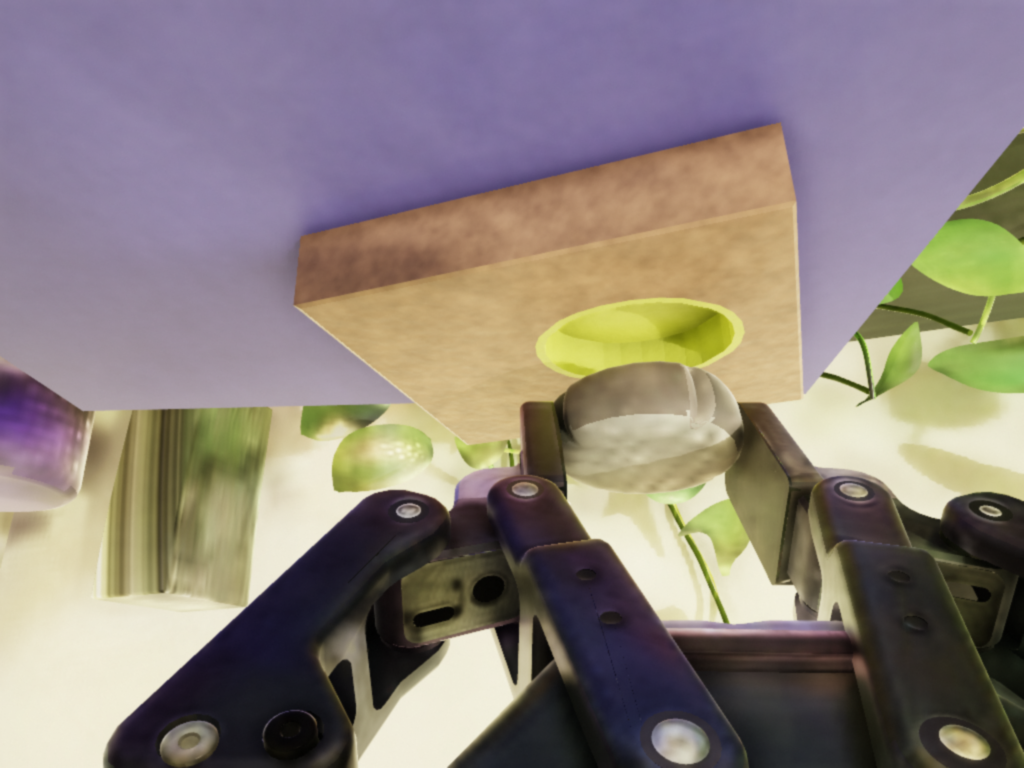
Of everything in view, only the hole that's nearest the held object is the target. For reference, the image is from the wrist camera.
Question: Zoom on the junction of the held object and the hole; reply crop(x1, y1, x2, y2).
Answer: crop(450, 180, 830, 560)
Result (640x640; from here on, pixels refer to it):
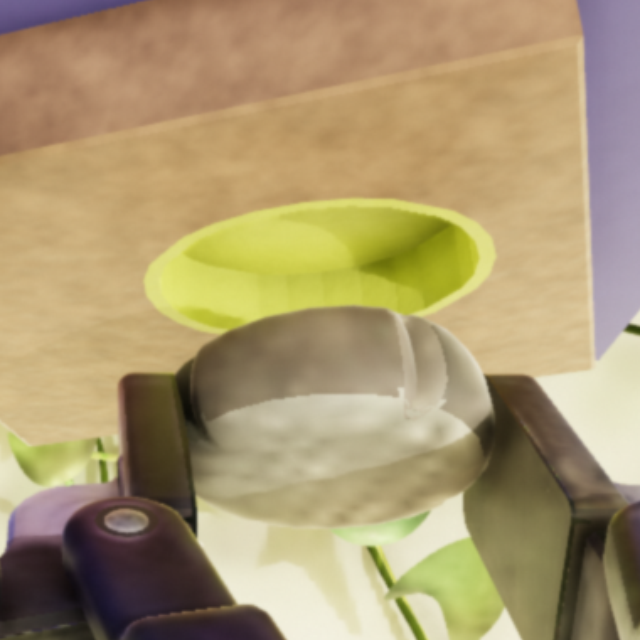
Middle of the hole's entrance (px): (317, 276)
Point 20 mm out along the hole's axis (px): (330, 417)

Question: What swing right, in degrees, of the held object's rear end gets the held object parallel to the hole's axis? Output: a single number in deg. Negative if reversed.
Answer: -1
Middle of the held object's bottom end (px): (318, 372)
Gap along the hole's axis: 13.7 mm
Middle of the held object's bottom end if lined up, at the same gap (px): (325, 371)

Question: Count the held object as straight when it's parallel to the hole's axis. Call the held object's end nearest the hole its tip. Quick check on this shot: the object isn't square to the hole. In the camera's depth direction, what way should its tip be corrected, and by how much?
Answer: Toward the camera, 12°

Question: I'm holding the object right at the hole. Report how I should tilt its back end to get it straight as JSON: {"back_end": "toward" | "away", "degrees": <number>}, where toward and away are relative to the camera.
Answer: {"back_end": "away", "degrees": 12}
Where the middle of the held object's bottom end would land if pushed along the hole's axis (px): (309, 277)
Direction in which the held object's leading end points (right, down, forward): [0.00, -0.82, 0.58]
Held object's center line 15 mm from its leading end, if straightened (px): (328, 483)
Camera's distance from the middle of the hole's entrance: 18.0 cm
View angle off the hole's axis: 64°
